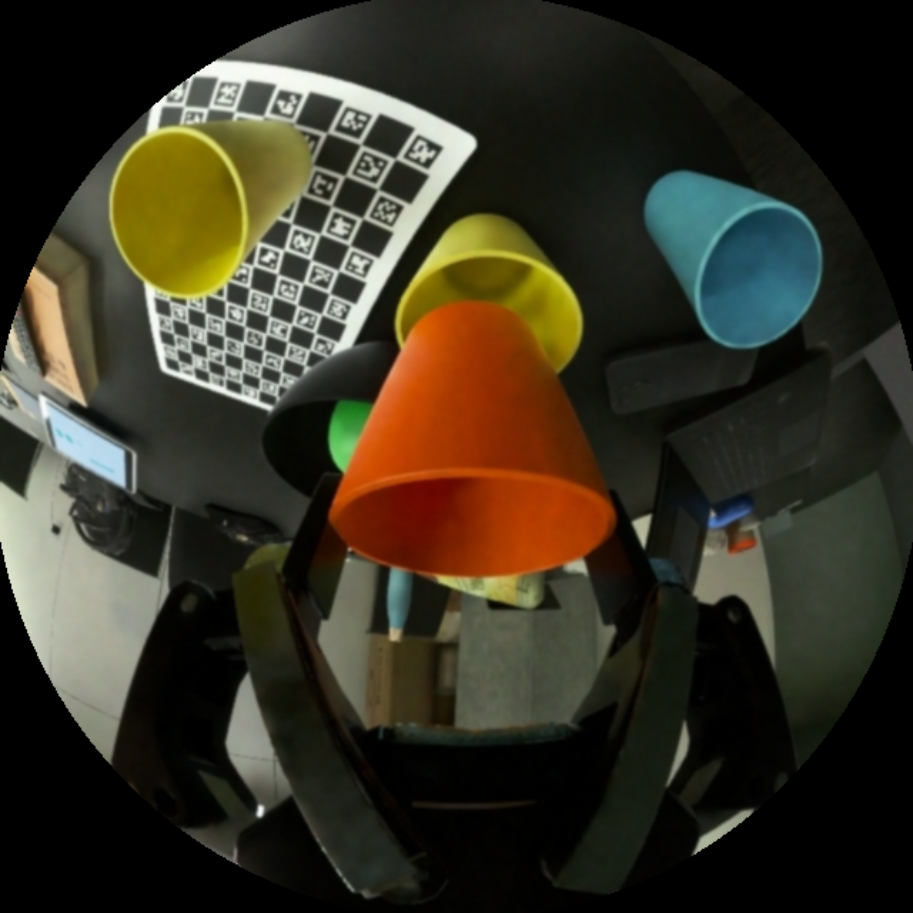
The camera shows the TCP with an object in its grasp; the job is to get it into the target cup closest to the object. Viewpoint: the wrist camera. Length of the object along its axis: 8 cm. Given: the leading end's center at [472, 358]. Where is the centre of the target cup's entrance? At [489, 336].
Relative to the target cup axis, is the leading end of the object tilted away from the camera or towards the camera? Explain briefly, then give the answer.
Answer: Leading end at [472, 358]
50 mm back along its center line: [473, 455]
If it were straight, that would be at [469, 462]
The difference has a component of 6.7 px towards the camera
At about 1.5 px/mm, that's 6.7 / 1.5 = 4.5 mm
Its rear end leans asin(4.5 / 50) = 5° that way, so its leading end points away from the camera
Final answer: Away

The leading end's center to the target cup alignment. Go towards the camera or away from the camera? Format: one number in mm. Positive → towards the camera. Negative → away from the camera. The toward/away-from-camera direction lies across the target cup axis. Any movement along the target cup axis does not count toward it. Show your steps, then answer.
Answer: Leading end at [472, 358], target cup at [489, 336]
Gap along the axis ≈ 4.3 mm
Pushed straight in, it lands at [472, 352]
Its miss has a component of 15.7 px away from the camera
Scale that way ≈ 1.77 px/mm
Offset = 15.7 / 1.77 = 8.9 mm
Final answer: +8.9
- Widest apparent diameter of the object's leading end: 135 px
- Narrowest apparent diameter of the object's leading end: 106 px
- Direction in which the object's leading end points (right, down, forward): [0.03, -0.82, 0.57]
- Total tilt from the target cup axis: 5 degrees
